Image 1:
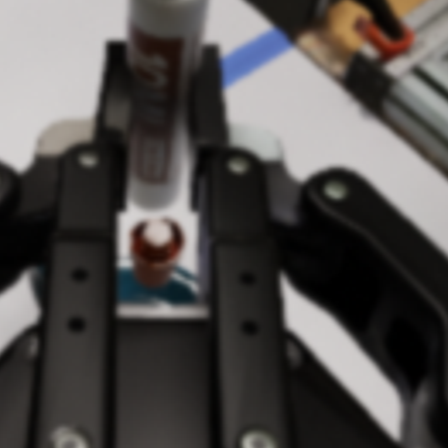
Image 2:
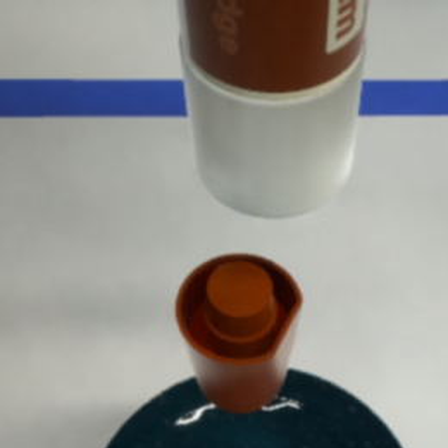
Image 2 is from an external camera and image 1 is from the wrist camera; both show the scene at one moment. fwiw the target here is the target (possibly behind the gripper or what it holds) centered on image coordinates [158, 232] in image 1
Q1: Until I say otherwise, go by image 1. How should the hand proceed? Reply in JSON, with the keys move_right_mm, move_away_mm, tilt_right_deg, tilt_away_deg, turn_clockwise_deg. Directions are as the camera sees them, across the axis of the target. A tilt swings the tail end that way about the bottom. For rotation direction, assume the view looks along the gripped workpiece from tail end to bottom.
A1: {"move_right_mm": 3.5, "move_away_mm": -2.0, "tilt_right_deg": 1, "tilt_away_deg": 3, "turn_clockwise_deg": 0}
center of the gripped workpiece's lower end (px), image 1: [152, 185]
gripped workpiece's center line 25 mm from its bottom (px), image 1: [156, 142]
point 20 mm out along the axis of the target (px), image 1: [162, 202]
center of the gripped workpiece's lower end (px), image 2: [273, 157]
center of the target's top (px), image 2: [239, 288]
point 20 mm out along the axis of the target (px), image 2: [239, 199]
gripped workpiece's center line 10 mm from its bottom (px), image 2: [273, 88]
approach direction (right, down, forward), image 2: [-0.08, 0.43, 0.90]
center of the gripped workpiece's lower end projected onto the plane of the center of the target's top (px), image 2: [267, 280]
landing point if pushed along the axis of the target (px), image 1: [148, 225]
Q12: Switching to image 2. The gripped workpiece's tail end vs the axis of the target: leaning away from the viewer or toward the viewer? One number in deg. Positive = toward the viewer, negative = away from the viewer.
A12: -3
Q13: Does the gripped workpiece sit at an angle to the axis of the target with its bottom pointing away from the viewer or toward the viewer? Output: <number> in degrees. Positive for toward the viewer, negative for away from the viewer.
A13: 3
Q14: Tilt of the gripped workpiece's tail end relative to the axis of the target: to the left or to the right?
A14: left
